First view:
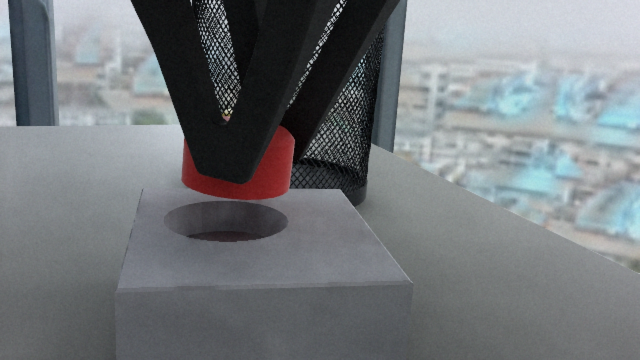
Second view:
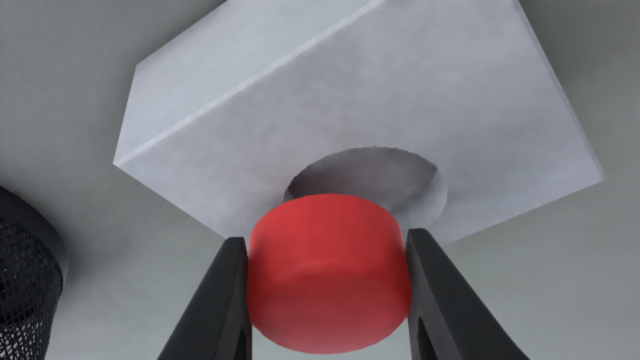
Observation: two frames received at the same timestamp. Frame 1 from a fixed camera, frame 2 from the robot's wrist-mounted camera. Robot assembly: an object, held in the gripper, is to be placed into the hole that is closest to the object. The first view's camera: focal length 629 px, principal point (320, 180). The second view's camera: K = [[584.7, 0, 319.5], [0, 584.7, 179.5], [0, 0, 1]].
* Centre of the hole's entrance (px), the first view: (226, 219)
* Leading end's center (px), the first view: (235, 182)
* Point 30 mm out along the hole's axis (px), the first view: (229, 110)
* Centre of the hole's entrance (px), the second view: (364, 204)
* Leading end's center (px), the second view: (325, 246)
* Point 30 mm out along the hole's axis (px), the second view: (383, 342)
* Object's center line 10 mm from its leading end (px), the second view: (328, 289)
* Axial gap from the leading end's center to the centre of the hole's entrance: 8 mm
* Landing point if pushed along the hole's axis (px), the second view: (323, 214)
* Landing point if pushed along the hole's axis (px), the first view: (235, 209)

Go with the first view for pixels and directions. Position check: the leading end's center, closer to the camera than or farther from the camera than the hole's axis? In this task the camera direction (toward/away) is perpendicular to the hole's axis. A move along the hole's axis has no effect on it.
Farther

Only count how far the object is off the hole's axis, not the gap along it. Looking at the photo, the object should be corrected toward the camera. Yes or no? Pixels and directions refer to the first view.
Yes

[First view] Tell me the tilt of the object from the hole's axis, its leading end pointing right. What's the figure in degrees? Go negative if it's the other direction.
-4

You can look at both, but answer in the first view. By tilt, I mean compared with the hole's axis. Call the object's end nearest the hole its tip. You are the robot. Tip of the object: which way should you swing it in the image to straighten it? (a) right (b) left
a

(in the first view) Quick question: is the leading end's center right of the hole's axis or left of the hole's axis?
Right

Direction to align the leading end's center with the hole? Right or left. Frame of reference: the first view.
Left

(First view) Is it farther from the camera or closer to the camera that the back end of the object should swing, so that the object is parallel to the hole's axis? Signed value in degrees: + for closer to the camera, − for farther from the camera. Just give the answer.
-1

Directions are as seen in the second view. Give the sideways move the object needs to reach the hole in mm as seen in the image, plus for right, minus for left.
+9 mm
